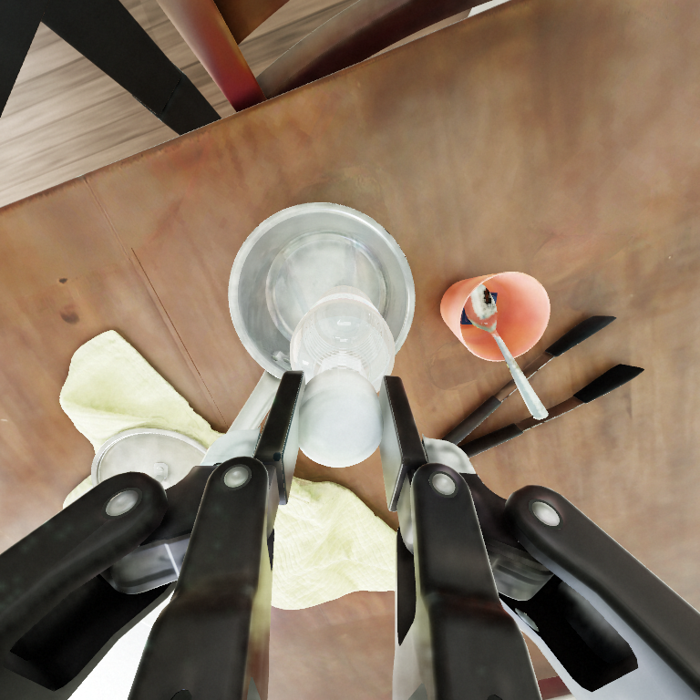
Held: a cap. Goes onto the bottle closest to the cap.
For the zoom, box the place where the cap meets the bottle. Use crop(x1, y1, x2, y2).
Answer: crop(260, 330, 410, 480)
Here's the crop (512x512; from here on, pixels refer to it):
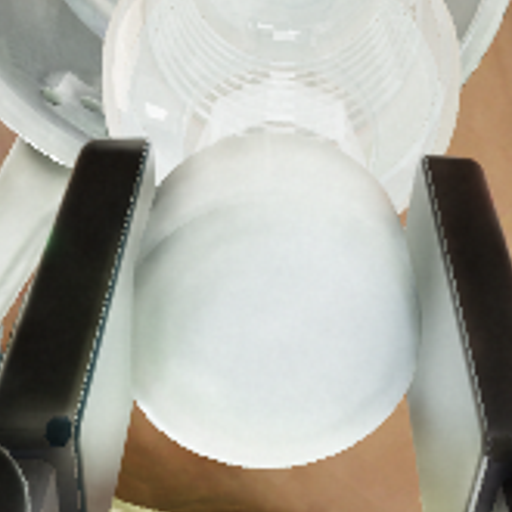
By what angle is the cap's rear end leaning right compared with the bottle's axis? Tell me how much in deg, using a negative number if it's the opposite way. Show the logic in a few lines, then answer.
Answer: Leading end at (270, 258)
10 mm back along its center line: (269, 305)
If it were straight, that would be at (267, 307)
The difference has a component of 2.0 px right
At about 9.99 px/mm, that's 2.0 / 9.99 = 0.2 mm
Its rear end leans asin(0.2 / 10) = 1° that way, so its leading end points left
Final answer: 1
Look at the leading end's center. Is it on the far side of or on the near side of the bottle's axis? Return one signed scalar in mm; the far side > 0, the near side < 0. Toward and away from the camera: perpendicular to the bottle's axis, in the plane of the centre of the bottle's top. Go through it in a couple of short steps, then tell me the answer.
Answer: Leading end at (270, 258), bottle at (276, 195)
Gap along the axis ≈ 19.9 mm
Pushed straight on, it lands at (274, 184)
Its miss has a component of 11.0 px to the near side
Scale that way ≈ 7.03 px/mm
Offset = 11.0 / 7.03 = 1.6 mm
Final answer: -1.6
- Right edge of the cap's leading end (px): (405, 263)
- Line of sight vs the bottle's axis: 25°
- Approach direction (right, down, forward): [-0.01, -0.29, 0.96]
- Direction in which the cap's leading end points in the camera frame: [-0.03, -0.27, 0.96]
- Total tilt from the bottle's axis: 2°
